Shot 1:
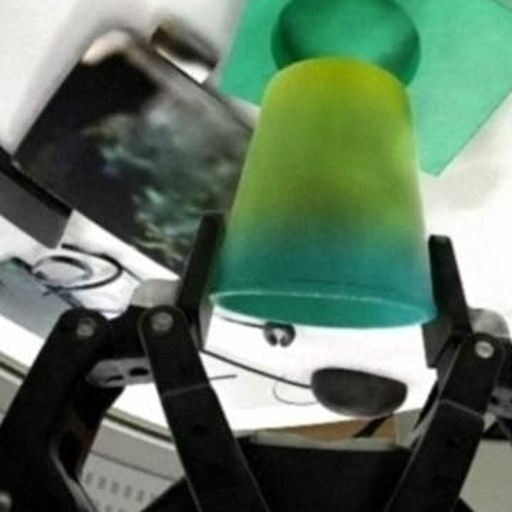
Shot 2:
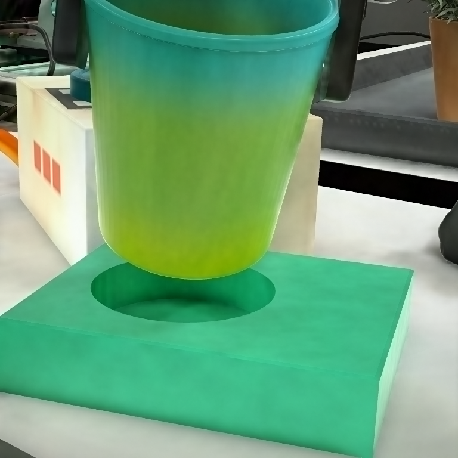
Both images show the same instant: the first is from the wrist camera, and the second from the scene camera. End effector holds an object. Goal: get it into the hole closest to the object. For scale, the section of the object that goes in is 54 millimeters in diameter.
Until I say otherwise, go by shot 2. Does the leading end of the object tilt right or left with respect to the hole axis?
Left
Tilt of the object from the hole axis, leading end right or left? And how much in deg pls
Left, 4 degrees
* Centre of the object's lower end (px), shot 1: (337, 99)
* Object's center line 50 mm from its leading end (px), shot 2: (202, 78)
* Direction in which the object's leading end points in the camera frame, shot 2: [-0.12, 0.83, 0.55]
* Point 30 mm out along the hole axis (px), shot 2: (185, 194)
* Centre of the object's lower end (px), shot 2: (185, 231)
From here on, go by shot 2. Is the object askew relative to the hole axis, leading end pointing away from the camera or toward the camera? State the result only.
Away
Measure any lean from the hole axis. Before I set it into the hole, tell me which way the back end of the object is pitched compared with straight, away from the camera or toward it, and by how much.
Toward the camera by 16°
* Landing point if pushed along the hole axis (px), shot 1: (343, 67)
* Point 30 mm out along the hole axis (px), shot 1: (335, 101)
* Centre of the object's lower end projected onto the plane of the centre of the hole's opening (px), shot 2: (183, 295)
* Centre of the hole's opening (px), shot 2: (183, 286)
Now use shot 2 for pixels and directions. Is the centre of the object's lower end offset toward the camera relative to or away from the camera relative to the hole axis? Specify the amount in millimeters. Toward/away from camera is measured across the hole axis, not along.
Toward, 7 mm
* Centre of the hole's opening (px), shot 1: (344, 51)
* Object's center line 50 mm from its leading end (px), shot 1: (327, 235)
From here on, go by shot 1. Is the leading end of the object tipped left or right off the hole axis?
Left
